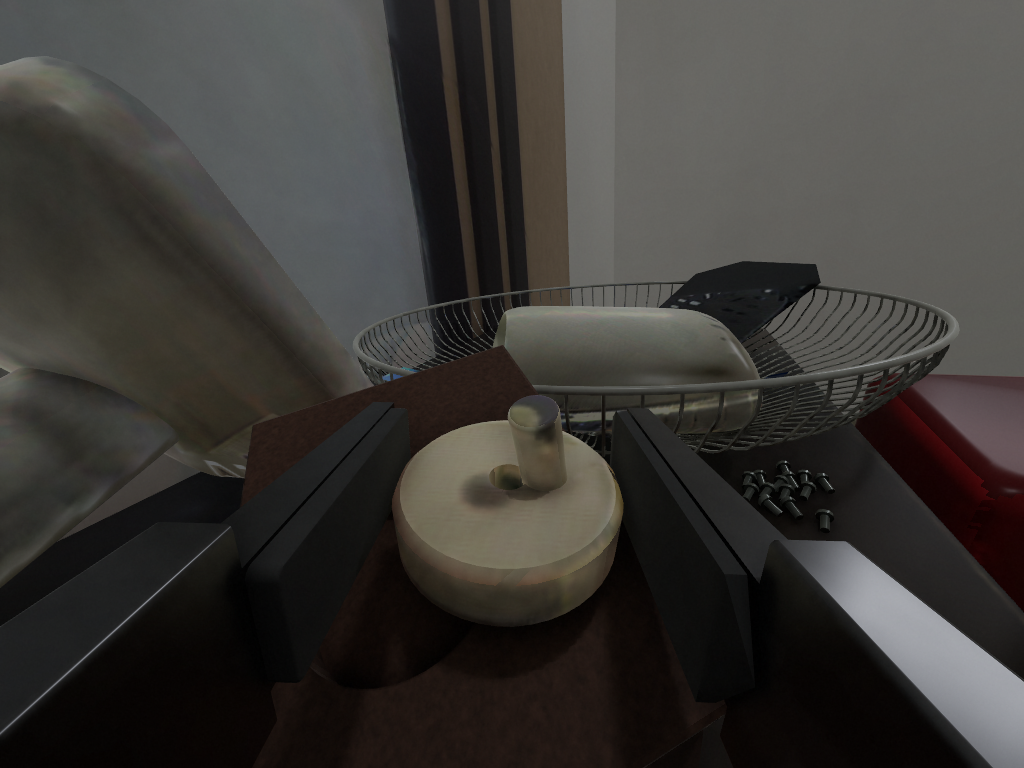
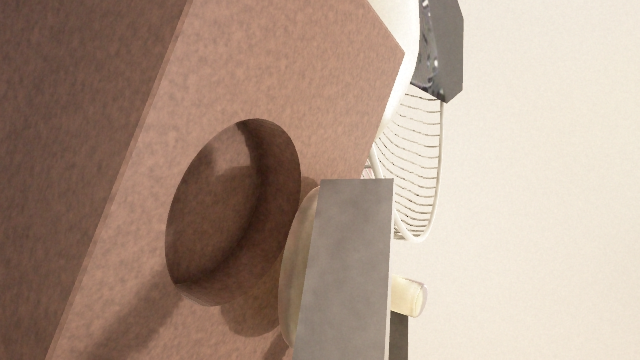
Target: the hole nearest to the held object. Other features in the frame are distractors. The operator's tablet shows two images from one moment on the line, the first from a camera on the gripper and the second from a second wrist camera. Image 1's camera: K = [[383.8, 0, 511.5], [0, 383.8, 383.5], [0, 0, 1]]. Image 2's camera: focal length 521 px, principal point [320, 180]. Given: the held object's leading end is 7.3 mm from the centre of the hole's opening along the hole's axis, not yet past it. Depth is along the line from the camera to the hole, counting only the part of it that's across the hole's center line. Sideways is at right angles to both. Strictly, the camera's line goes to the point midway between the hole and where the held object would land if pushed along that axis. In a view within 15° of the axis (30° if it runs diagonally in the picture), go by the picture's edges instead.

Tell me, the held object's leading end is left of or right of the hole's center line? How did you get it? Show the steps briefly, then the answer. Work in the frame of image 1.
Leading end at [507, 525], hole at [395, 561]
Gap along the axis ≈ 7.3 mm
Pushed straight in, it lands at [511, 543]
Its miss has a component of 113.9 px right
Scale that way ≈ 5.07 px/mm
Offset = 113.9 / 5.07 = 22.5 mm
=> right
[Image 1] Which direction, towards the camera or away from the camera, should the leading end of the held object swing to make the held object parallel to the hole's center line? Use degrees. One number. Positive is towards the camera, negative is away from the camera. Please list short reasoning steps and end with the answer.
Leading end at [507, 525]
20 mm back along its center line: [508, 441]
If it were straight, that would be at [495, 462]
The difference has a component of 16.6 px away from the camera
At about 4.83 px/mm, that's 16.6 / 4.83 = 3.4 mm
Its rear end leans asin(3.4 / 20) = 10° that way, so its leading end points towards the camera
=> -10
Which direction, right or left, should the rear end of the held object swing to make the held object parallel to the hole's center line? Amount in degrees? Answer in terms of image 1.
left, 12°
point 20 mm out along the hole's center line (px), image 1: [361, 509]
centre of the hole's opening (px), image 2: [242, 214]
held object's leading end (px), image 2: [310, 265]
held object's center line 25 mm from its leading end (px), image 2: [411, 283]
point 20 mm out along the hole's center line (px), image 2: [317, 244]
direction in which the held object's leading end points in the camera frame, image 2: [-0.94, -0.12, 0.32]
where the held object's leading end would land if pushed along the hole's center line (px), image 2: [287, 255]
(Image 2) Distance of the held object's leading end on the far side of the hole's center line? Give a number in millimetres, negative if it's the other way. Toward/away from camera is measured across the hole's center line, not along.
23.6
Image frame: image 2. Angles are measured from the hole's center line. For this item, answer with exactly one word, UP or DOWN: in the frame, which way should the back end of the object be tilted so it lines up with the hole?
DOWN
